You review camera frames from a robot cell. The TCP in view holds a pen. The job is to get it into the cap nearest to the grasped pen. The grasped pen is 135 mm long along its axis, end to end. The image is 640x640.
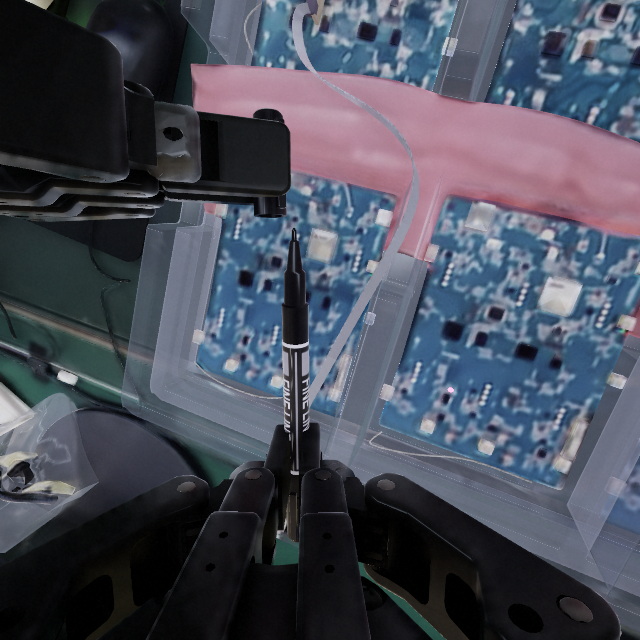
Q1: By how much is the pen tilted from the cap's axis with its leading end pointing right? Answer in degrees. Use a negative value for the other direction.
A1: -1.1
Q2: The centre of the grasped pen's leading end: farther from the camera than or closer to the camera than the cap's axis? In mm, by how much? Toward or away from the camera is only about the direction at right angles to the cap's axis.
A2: Can't tell exactly from this view: probably between 11 mm closer and 0 mm. A closer look or another angle would help.
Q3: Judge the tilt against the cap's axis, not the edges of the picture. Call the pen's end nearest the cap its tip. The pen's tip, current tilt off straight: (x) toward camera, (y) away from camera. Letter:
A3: x
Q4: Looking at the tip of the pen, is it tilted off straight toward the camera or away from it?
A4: Toward
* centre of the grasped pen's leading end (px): (294, 227)
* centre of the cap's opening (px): (270, 215)
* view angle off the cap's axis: 82.5°
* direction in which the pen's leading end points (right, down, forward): [0.01, -0.94, -0.33]
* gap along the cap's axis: 4 mm
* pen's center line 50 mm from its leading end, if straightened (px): (293, 374)
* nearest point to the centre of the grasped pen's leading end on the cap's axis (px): (270, 228)
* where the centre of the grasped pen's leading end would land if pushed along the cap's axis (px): (294, 214)
